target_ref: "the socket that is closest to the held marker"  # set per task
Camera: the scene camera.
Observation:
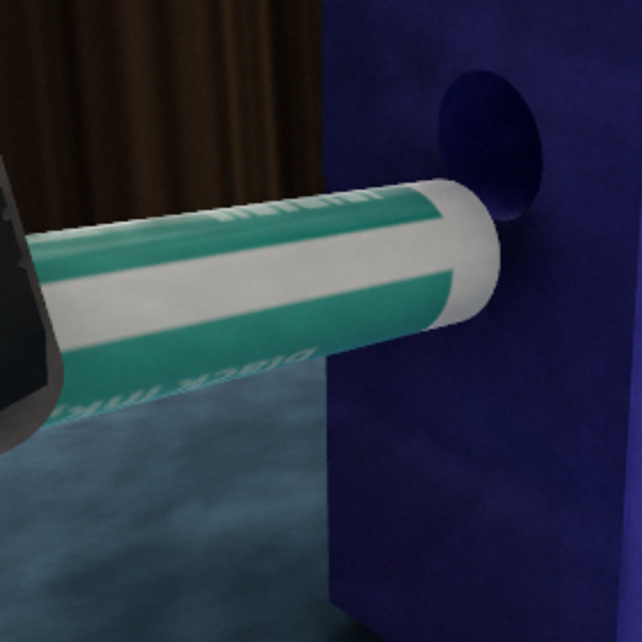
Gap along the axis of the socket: 7 mm
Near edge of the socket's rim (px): x=537, y=128
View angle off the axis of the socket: 50.2°
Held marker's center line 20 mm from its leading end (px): x=315, y=276
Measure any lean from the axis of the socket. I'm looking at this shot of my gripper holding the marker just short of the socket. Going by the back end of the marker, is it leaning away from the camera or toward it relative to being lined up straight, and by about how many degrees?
Toward the camera, 7.9°
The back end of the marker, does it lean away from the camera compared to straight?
No
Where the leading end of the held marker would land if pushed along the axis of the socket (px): x=490, y=236
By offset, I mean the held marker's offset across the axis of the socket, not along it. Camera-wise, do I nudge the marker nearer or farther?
nearer
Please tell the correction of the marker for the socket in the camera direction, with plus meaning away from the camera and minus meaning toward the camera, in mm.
-5 mm
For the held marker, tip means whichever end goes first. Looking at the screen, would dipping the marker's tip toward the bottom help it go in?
No
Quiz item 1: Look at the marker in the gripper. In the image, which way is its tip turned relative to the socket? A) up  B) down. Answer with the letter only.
B
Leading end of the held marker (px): x=448, y=250
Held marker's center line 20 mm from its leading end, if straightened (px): x=304, y=298
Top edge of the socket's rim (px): x=466, y=71
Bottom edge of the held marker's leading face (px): x=464, y=320
